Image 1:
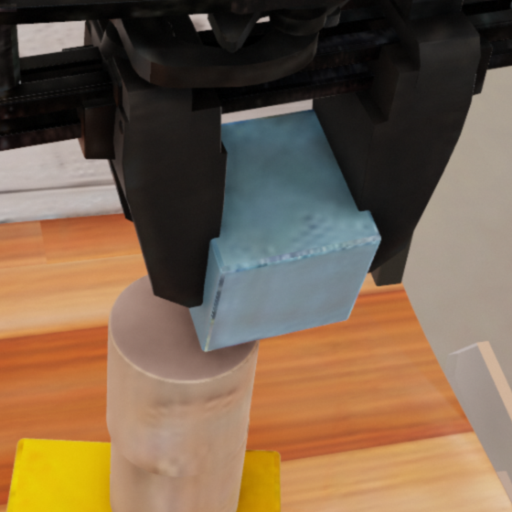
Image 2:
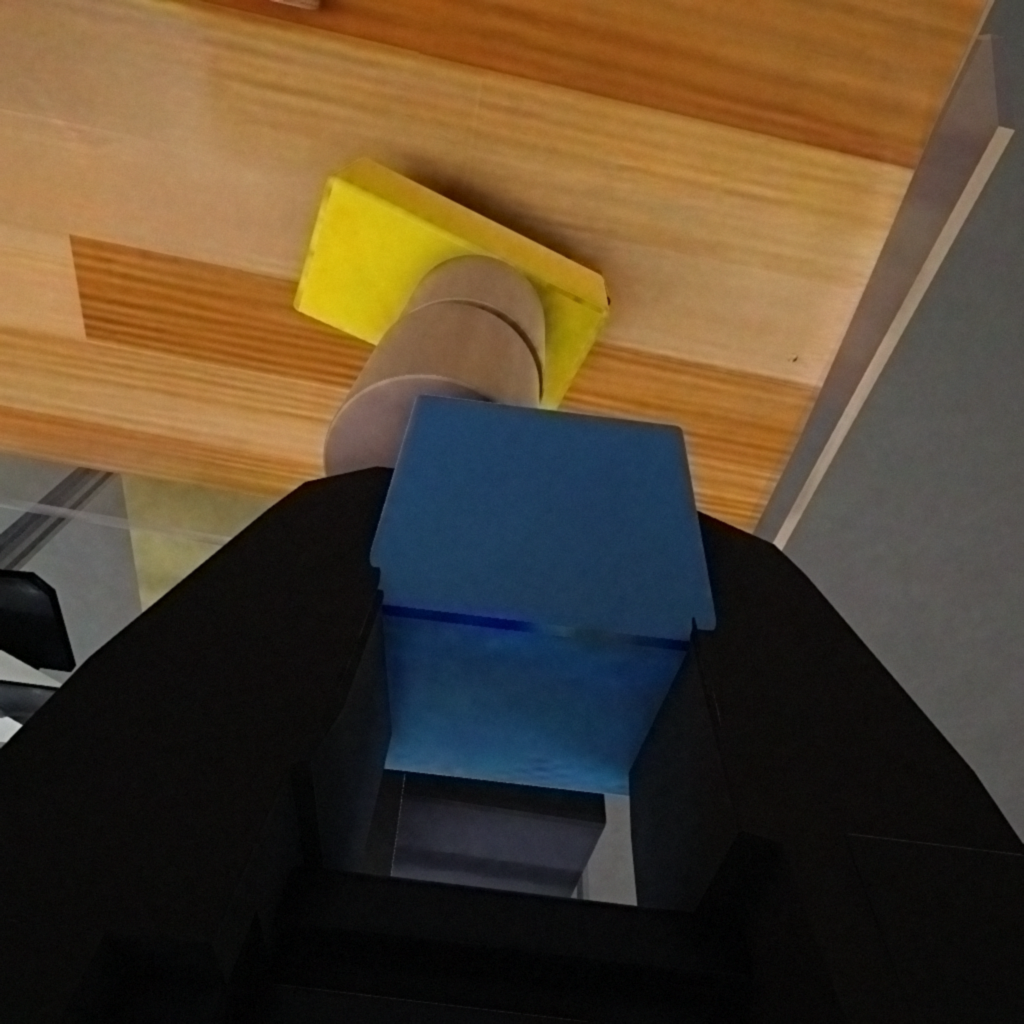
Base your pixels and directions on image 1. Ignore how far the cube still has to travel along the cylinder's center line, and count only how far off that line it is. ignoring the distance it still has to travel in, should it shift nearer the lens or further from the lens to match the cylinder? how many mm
nearer the lens, 7.6 mm
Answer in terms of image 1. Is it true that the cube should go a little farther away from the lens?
No
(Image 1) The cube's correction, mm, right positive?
-11.9 mm
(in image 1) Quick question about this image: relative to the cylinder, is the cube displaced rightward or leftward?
It's displaced rightward.
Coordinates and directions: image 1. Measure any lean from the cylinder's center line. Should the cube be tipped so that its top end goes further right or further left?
left
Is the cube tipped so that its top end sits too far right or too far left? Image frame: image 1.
right
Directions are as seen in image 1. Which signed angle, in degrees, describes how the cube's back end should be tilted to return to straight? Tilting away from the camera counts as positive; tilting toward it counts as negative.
+11°
